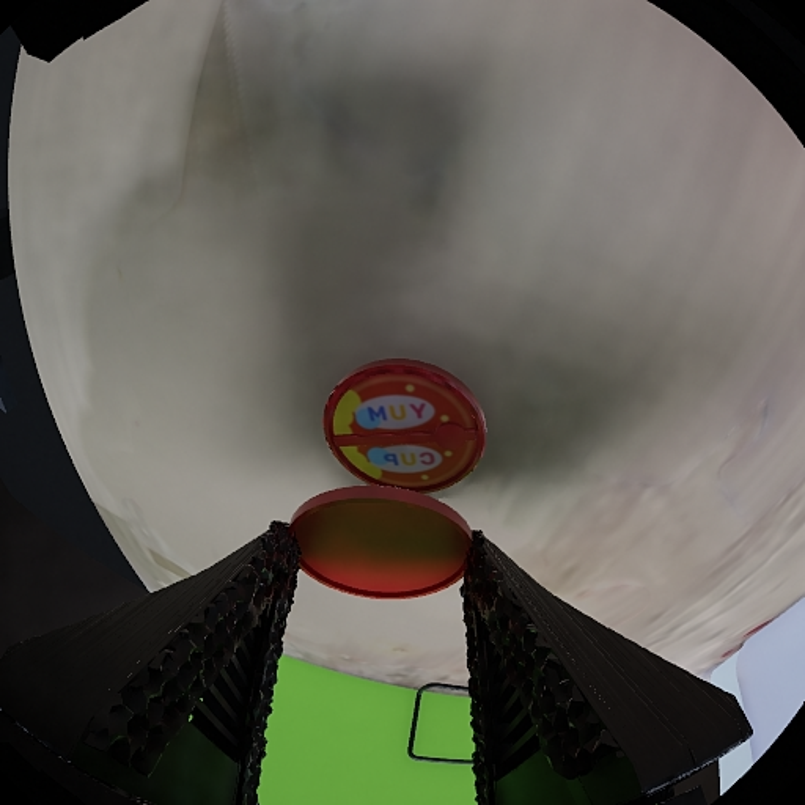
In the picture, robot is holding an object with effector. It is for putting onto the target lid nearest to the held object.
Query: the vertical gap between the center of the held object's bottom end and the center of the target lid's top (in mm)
29

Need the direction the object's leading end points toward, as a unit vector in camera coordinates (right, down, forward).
[0.04, -0.56, 0.83]

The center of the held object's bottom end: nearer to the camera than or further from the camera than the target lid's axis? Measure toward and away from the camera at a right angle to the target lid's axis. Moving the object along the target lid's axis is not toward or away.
further

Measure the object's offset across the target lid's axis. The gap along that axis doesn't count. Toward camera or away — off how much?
14 mm away from the camera.

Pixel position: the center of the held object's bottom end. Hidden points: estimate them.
x=380, y=545

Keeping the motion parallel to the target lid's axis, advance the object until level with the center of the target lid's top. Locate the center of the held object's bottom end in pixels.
x=397, y=471

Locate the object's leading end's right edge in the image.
x=469, y=555

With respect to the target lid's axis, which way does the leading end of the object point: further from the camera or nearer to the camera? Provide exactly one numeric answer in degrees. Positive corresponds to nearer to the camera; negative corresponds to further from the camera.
-1

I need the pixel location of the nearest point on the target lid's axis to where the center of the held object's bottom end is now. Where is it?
x=384, y=515

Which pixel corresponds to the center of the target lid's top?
x=402, y=439
